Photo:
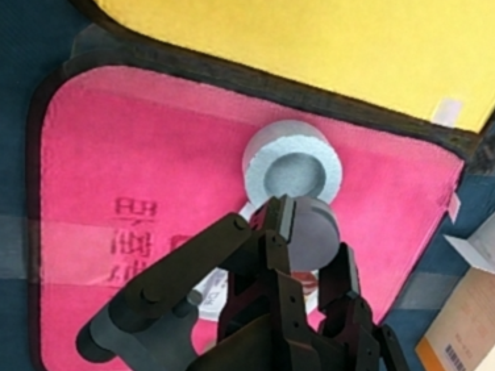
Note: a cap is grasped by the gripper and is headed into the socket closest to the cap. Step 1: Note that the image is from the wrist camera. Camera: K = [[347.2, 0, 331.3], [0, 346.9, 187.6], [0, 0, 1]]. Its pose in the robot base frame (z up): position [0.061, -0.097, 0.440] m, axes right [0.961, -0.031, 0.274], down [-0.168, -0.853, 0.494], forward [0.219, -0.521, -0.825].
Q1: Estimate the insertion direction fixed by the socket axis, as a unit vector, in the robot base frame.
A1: [0.00, 0.00, -1.00]

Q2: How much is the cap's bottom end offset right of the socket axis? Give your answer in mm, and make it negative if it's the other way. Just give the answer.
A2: -5

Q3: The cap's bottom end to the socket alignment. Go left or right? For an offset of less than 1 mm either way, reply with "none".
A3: Right

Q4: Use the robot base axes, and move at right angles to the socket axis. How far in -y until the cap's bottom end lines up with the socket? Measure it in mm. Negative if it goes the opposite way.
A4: -13

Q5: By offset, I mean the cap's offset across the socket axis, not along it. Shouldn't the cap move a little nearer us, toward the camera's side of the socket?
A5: Yes

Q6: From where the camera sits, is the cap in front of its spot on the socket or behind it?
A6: behind

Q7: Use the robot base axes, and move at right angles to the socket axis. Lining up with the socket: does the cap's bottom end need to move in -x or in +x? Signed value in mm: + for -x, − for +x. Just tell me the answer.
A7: -2

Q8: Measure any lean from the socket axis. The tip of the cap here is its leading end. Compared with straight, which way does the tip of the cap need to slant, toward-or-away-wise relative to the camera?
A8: Toward the camera

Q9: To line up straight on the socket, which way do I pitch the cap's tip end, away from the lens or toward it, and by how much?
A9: Toward the lens, 9°

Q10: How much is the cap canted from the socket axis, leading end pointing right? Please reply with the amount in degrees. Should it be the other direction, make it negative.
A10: 8

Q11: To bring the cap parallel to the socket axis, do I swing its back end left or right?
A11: Right

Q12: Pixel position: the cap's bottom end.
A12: (303, 225)

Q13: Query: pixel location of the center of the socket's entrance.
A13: (295, 181)

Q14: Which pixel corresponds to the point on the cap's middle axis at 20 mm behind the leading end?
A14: (305, 244)

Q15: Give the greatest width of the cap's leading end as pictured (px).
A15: 67 px

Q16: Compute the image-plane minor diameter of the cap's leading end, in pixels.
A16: 58 px

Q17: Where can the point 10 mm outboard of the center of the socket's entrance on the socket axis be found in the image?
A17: (298, 189)

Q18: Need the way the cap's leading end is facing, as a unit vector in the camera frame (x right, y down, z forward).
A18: [-0.11, -0.41, 0.91]

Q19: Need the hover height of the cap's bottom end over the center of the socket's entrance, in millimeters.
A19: 31 mm

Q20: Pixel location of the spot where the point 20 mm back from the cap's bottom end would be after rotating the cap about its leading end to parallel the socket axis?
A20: (311, 247)

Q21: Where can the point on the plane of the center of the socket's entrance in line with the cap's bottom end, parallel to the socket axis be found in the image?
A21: (294, 198)

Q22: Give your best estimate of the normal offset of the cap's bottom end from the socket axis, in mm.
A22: 13 mm

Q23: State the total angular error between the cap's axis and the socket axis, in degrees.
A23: 12 degrees
